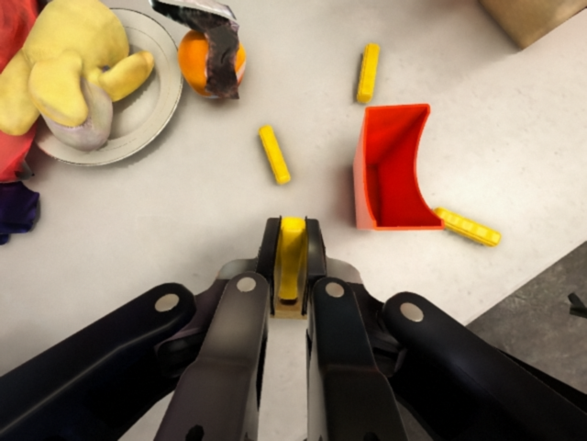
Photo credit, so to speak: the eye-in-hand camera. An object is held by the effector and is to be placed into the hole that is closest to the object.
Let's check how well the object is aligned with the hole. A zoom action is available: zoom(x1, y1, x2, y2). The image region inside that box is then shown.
zoom(210, 210, 360, 360)
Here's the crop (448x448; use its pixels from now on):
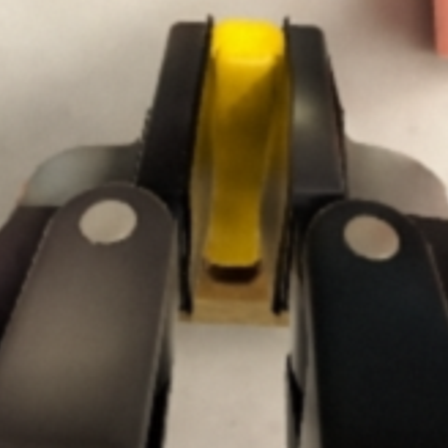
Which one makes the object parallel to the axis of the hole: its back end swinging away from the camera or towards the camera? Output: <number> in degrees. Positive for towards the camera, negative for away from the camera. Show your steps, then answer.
Leading end at (233, 247)
50 mm back along its center line: (245, 50)
If it were straight, that would be at (242, 97)
The difference has a component of 51.6 px away from the camera
At about 5.44 px/mm, that's 51.6 / 5.44 = 9.5 mm
Its back end leans asin(9.5 / 50) = 11° that way, so its leading end points towards the camera
Final answer: +11
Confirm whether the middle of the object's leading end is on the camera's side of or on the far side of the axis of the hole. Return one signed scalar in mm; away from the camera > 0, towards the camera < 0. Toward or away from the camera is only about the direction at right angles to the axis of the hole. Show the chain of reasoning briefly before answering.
Leading end at (233, 247), hole at (233, 258)
Gap along the axis ≈ 29.8 mm
Pushed straight in, it lands at (230, 300)
Its miss has a component of 42.0 px towards the camera
Scale that way ≈ 4.22 px/mm
Offset = 42.0 / 4.22 = 10.0 mm
Final answer: -10.0
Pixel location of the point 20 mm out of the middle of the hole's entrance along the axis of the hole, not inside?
(236, 222)
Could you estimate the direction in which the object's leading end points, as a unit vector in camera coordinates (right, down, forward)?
[-0.05, 0.80, 0.60]
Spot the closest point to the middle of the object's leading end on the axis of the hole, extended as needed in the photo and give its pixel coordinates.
(237, 201)
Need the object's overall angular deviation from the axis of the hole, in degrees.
11 degrees
